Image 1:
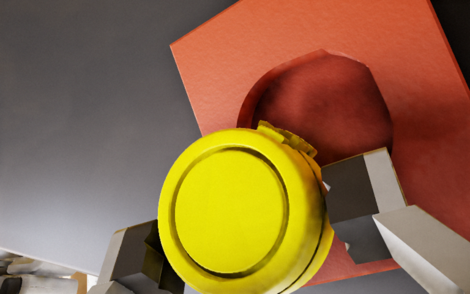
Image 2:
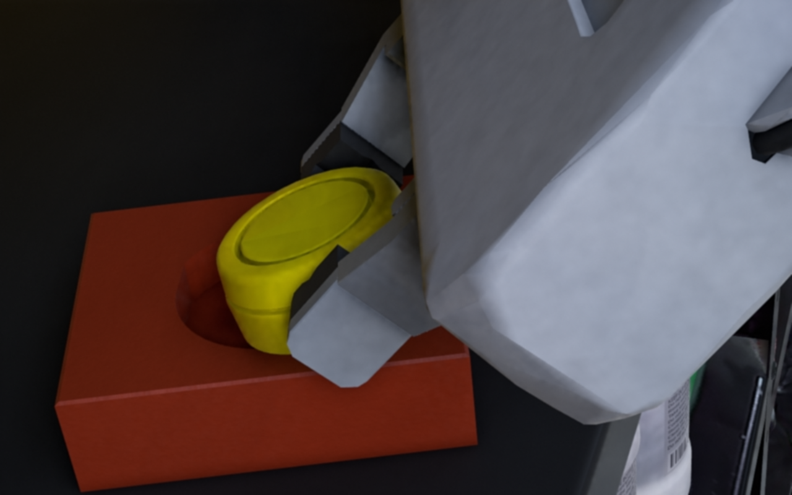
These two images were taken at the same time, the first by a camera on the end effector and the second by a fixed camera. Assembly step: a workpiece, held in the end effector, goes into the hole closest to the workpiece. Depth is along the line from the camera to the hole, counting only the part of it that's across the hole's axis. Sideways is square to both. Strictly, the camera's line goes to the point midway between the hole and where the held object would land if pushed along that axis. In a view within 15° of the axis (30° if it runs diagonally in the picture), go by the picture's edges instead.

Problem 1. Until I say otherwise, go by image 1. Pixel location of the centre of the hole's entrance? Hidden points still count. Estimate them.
[308, 134]
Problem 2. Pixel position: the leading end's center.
[257, 210]
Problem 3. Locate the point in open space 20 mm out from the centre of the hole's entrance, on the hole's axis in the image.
[284, 138]
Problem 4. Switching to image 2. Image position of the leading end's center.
[334, 289]
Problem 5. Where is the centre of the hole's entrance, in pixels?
[271, 283]
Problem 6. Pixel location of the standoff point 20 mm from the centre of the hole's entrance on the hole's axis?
[257, 209]
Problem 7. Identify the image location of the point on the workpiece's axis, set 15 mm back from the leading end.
[306, 231]
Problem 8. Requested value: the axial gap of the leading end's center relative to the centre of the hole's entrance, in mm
9.9 mm
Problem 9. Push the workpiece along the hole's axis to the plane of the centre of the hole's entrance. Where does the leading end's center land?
[340, 325]
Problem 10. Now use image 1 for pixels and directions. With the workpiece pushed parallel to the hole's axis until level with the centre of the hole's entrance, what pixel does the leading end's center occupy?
[270, 203]
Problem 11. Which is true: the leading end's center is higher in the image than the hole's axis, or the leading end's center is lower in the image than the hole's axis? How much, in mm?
lower, 14.3 mm
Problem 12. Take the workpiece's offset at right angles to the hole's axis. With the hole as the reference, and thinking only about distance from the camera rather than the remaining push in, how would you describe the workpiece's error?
Further from the camera than the target
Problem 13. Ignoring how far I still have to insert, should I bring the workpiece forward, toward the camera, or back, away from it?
I should bring it forward.
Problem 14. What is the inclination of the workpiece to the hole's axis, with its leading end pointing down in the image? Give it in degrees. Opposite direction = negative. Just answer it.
+16
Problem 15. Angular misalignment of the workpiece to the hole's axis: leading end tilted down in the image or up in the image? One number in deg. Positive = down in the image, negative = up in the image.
+16
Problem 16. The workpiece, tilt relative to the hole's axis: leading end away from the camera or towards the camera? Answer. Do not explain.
away
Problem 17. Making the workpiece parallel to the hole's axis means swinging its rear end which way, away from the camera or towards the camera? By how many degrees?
away, 7 degrees
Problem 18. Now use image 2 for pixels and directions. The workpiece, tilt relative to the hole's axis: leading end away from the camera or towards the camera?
towards
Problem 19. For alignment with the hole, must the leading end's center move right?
no
